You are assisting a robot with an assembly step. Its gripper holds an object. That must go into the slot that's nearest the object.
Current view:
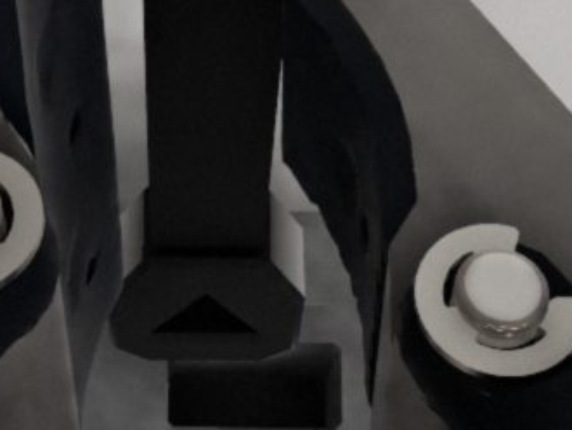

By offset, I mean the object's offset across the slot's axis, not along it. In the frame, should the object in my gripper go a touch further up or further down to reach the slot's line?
down

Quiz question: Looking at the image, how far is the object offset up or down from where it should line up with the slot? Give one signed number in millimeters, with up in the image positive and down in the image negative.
+3.3 mm

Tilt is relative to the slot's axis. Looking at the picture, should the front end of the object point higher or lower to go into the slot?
higher

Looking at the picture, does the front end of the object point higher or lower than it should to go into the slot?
lower

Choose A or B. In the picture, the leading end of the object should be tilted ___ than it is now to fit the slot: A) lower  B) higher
B

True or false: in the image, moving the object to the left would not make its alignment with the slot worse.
False

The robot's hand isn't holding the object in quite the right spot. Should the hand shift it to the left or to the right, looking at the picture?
It should shift it to the right.

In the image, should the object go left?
No
